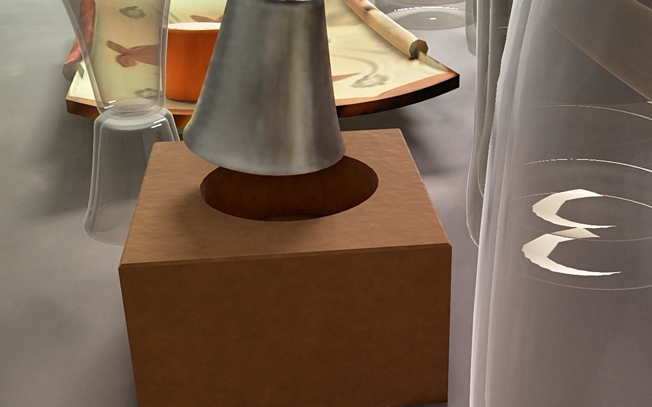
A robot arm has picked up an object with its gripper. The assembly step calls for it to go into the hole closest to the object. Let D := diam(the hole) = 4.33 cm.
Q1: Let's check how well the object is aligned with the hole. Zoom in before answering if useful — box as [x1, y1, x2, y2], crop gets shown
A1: [100, 0, 500, 400]
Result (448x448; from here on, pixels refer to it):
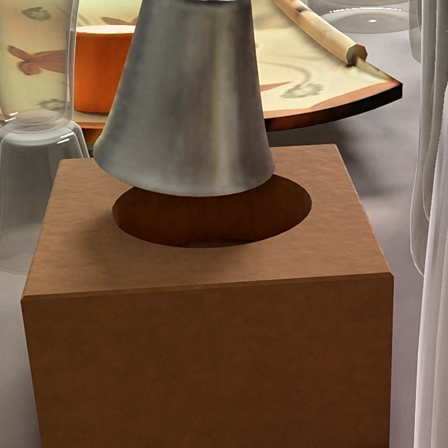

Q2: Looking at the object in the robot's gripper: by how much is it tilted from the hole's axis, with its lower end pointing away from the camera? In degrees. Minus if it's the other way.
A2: +3

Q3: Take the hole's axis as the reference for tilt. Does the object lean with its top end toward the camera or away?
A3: toward

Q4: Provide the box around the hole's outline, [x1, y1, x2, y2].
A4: [111, 168, 311, 248]

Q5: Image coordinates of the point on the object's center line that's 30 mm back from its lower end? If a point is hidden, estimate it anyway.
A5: (196, 22)

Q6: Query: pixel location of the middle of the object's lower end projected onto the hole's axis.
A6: (209, 160)

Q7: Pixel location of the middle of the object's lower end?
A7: (184, 158)

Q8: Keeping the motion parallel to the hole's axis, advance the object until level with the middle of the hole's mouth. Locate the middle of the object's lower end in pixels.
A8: (187, 202)

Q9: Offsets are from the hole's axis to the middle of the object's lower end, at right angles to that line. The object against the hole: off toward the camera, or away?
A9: away

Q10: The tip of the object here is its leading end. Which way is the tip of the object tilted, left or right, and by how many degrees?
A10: Left, 8 degrees

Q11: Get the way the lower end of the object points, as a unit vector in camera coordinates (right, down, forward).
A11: [-0.11, 0.88, 0.46]

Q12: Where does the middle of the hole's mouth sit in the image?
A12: (211, 204)

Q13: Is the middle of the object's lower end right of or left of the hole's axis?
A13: left
